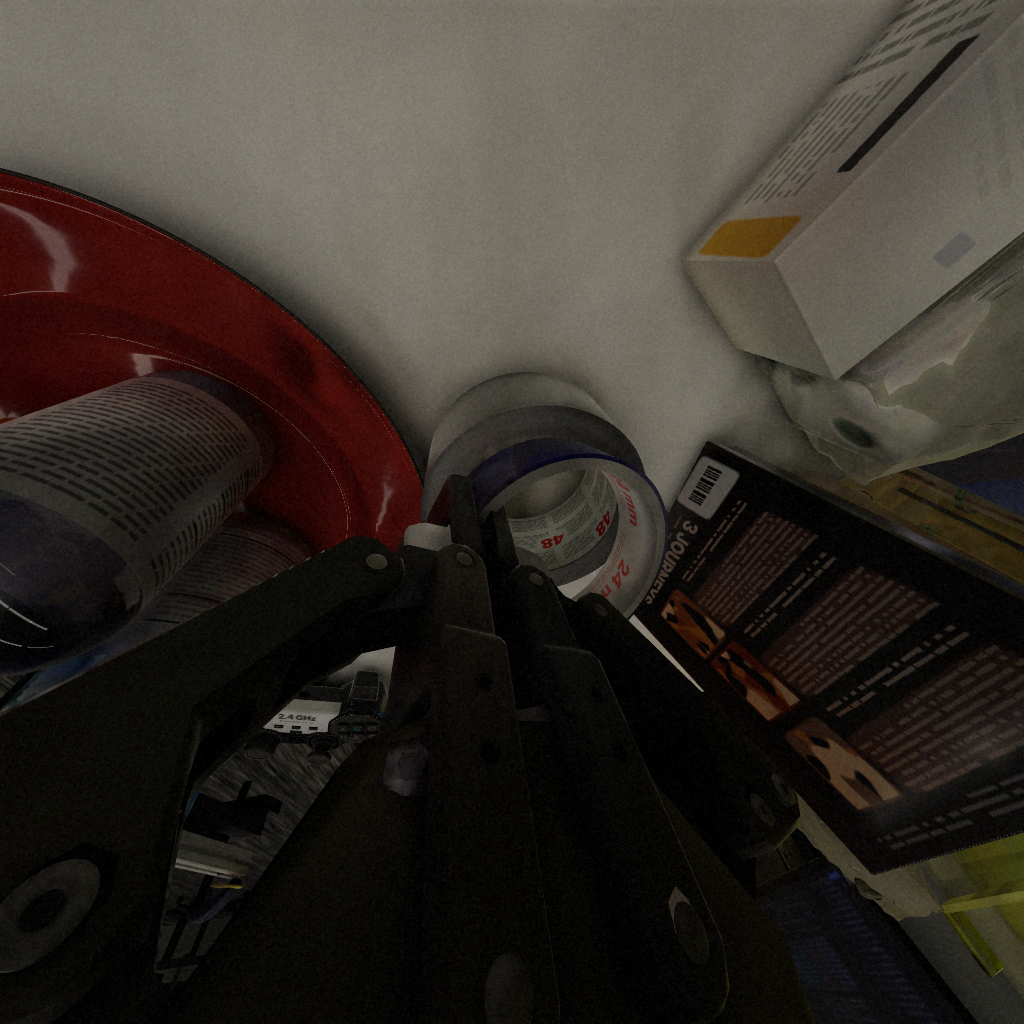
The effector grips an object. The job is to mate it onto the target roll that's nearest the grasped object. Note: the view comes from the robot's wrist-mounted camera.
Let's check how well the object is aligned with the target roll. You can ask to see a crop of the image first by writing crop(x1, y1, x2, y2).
crop(300, 260, 690, 650)
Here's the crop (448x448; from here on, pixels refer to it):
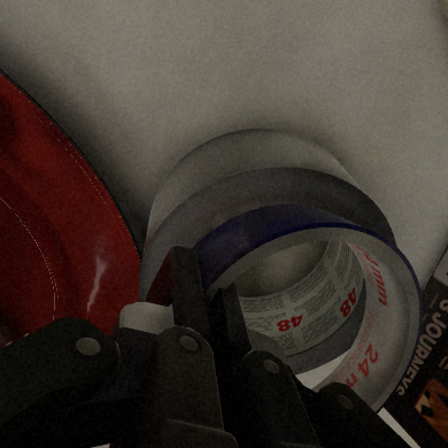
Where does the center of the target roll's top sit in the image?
[271, 293]
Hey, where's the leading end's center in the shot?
[276, 322]
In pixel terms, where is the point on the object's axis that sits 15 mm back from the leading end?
[293, 343]
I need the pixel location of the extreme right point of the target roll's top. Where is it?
[399, 260]
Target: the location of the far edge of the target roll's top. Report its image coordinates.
[293, 376]
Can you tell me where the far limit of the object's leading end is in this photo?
[301, 404]
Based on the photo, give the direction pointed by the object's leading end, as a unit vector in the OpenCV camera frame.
[-0.33, -0.38, 0.86]
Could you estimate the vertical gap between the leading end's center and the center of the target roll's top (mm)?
17.2 mm
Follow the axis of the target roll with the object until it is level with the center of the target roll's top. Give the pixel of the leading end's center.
[268, 294]
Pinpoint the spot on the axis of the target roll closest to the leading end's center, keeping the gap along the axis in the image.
[278, 321]
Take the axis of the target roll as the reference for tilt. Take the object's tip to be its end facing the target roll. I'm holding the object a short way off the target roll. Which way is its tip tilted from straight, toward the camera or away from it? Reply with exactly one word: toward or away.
away
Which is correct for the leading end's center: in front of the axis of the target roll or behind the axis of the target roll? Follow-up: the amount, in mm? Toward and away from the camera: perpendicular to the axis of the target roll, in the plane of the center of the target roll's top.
Behind, 0.1 mm
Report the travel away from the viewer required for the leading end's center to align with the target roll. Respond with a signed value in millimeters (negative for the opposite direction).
-0.1
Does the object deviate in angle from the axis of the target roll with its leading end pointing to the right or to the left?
Left
